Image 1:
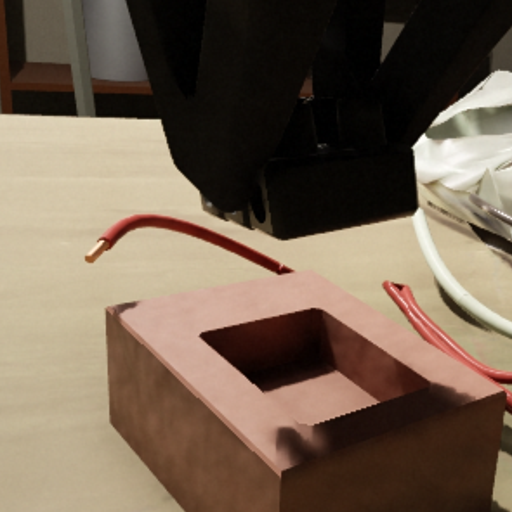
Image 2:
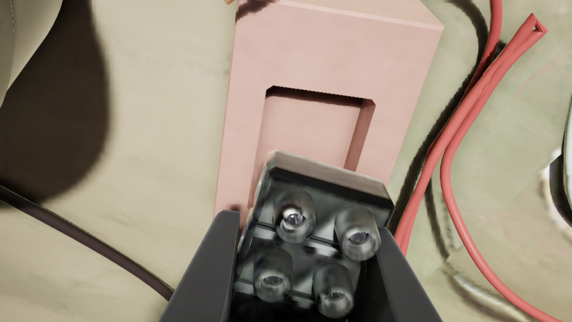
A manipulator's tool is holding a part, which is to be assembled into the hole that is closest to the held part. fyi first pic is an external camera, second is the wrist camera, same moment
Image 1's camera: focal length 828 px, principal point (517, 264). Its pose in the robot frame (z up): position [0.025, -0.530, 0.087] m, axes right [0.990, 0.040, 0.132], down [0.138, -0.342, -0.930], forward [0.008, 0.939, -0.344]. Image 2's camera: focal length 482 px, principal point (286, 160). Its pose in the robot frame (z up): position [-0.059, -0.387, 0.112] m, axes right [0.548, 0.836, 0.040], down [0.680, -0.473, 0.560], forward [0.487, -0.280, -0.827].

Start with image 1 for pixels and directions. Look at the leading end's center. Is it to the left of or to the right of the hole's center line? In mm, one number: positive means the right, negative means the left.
-1.8
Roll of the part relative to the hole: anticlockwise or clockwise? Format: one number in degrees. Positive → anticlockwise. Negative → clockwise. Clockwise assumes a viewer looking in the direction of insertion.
-8
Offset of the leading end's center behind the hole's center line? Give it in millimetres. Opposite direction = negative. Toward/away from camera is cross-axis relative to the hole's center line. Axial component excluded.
-2.6
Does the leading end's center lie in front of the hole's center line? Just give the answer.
yes
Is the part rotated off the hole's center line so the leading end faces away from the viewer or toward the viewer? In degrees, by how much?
toward, 9 degrees
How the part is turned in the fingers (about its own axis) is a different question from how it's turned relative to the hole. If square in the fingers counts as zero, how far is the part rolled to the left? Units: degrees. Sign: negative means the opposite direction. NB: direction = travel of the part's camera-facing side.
10
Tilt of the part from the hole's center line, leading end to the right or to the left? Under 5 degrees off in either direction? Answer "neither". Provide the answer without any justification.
right
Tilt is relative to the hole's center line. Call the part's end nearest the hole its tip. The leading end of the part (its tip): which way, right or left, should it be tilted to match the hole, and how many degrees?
Left, 10°
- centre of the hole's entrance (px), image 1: (312, 358)
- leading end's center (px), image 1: (307, 216)
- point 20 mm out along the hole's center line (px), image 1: (318, 240)
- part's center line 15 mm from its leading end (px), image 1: (293, 111)
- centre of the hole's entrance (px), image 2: (307, 159)
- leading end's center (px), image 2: (300, 239)
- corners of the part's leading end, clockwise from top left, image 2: (269, 145), (386, 179), (327, 320), (222, 294)
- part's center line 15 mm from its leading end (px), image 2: (304, 289)
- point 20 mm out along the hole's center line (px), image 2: (315, 218)
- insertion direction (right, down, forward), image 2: [-0.04, -0.56, 0.83]
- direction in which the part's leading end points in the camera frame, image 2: [-0.01, -0.36, 0.93]
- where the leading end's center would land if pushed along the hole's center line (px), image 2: (293, 162)
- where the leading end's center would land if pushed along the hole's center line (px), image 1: (300, 366)
